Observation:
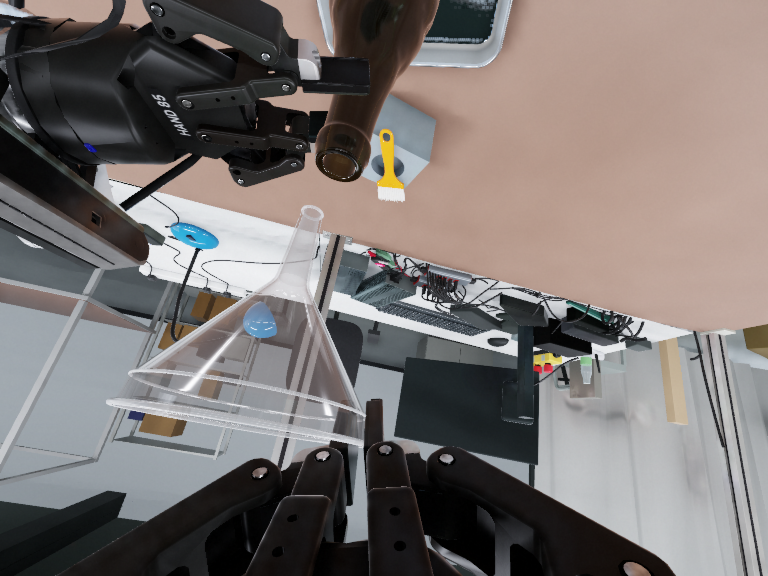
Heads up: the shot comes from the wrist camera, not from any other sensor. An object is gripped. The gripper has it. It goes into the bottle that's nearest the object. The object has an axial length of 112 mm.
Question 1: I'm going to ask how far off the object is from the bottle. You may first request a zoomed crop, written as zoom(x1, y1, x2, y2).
zoom(180, 100, 390, 310)
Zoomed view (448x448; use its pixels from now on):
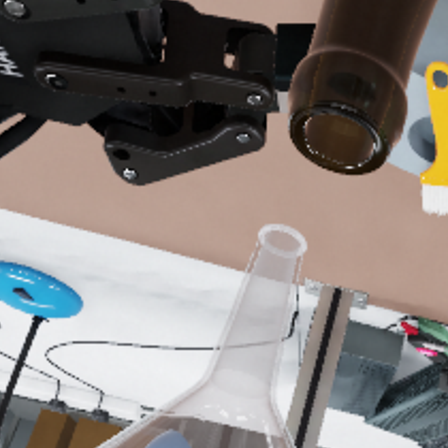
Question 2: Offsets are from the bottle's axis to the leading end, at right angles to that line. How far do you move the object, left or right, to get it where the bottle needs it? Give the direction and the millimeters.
7 mm right
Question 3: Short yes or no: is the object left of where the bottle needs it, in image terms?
Yes
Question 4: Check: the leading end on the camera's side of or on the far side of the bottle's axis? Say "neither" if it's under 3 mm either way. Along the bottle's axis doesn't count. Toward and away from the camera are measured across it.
neither
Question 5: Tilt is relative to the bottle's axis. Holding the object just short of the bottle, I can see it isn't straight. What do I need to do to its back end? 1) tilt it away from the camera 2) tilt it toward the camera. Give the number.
1
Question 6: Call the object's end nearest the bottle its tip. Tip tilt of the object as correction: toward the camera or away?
As correction, the tip should be tilted 5° toward the camera.
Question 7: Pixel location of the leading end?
[283, 238]
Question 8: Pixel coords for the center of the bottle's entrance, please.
[338, 142]
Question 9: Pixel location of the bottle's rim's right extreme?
[373, 154]
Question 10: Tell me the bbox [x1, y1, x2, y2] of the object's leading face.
[259, 222, 307, 253]
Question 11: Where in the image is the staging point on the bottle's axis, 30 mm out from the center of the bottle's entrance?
[312, 233]
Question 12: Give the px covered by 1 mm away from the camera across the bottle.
2.3
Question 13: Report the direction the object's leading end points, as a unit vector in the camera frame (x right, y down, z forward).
[0.15, -0.89, 0.44]
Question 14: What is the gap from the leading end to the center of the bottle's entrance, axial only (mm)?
34
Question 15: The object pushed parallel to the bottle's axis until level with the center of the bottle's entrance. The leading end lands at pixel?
[314, 132]
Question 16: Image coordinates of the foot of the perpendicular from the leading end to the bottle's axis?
[308, 247]
